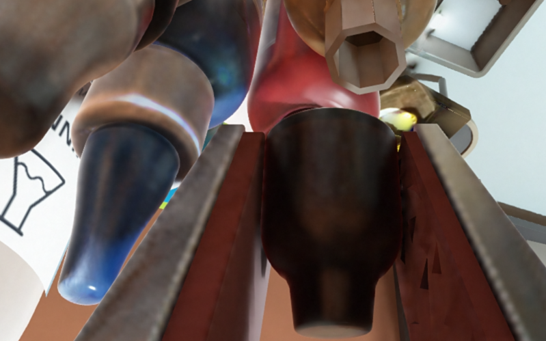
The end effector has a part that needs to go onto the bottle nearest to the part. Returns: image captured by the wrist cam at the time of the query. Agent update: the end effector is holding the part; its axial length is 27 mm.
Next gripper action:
Swing the part's back end 14° toward the viewer, pivoting on its leading end. Shift the part 6.3 mm to the right and 0.9 mm away from the viewer. Then guide it straight on.

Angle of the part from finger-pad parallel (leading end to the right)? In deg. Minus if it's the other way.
1
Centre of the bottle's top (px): (366, 60)
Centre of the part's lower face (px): (331, 146)
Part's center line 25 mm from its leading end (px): (332, 315)
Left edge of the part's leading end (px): (266, 148)
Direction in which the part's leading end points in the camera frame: [-0.01, -0.89, 0.45]
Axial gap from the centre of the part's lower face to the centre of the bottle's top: 22.8 mm
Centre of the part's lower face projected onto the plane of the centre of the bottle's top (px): (331, 58)
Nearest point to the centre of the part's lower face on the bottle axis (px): (373, 148)
